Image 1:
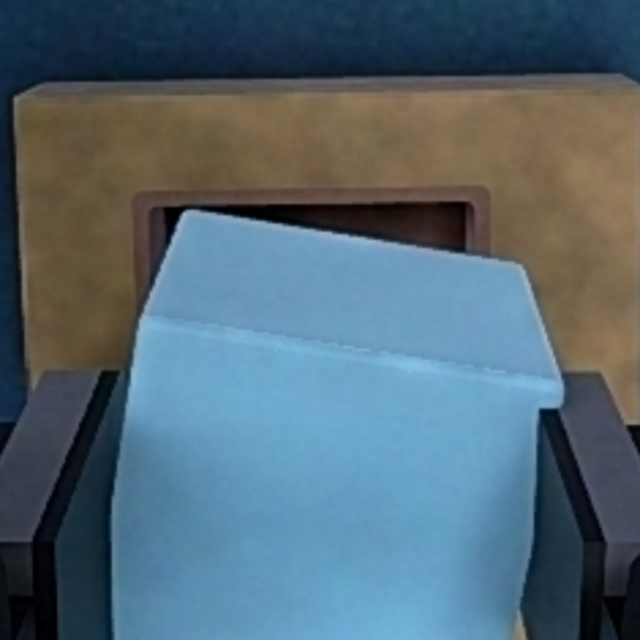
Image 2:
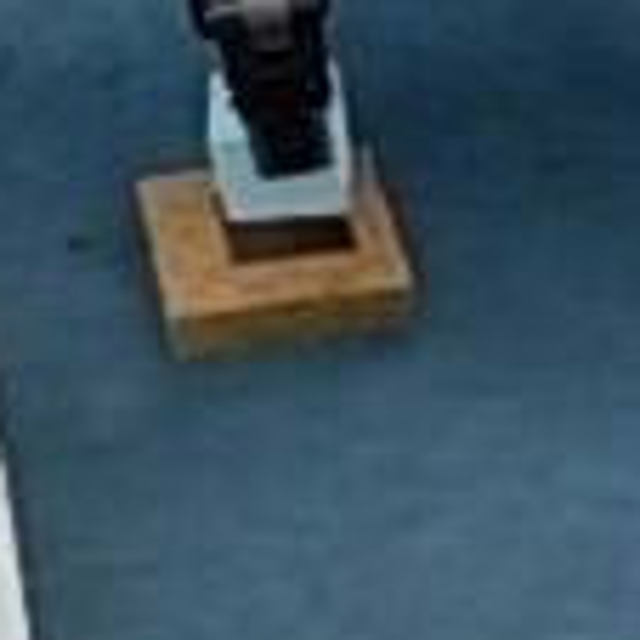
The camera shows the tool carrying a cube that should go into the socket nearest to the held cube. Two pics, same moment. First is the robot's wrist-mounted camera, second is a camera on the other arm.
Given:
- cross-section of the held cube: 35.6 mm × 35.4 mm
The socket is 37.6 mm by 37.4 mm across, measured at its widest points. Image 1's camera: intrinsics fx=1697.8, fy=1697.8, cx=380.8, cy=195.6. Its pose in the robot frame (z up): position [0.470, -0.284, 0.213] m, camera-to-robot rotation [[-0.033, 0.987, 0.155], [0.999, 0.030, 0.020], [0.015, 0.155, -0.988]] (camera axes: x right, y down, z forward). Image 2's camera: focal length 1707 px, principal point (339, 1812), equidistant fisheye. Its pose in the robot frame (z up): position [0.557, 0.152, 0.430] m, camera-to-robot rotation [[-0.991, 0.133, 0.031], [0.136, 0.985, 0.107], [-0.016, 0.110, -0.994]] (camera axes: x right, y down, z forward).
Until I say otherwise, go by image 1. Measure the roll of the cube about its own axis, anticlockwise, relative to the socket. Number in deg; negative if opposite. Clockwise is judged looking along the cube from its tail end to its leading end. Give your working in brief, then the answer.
Across its leading end, its midline runs from (158, 367) to (493, 420)
Matched to the socket, that would run from (157, 397) to (495, 391)
So it's rolled about 11° clockwise
=> -11
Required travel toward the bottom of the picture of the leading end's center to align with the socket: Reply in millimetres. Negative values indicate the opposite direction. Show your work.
Leading end at (326, 394), socket at (314, 362)
Gap along the axis ≈ 19.5 mm
Pushed straight in, it lands at (329, 349)
Its miss has a component of 12.7 px toward the top of the picture
Scale that way ≈ 8.35 px/mm
Offset = 12.7 / 8.35 = 1.5 mm
=> 1.5
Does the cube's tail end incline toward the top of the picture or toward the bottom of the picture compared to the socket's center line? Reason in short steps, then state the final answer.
Leading end at (326, 394)
30 mm back along its center line: (321, 514)
If it were straight, that would be at (321, 487)
The difference has a component of 27.9 px toward the bottom of the picture
At about 10.93 px/mm, that's 27.9 / 10.93 = 2.6 mm
Its tail end leans asin(2.6 / 30) = 5° that way, so its leading end points toward the top of the picture
=> down
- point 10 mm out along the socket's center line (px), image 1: (312, 384)
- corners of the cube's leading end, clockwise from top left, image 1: (182, 206), (524, 262), (462, 572), (135, 522)
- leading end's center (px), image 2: (288, 182)
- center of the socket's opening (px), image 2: (285, 220)
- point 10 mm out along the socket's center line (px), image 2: (283, 199)
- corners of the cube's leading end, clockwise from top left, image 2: (230, 153), (348, 143), (348, 213), (227, 223)
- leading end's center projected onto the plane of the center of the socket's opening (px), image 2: (290, 223)
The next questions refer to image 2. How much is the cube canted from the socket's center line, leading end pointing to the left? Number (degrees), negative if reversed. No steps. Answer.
-5
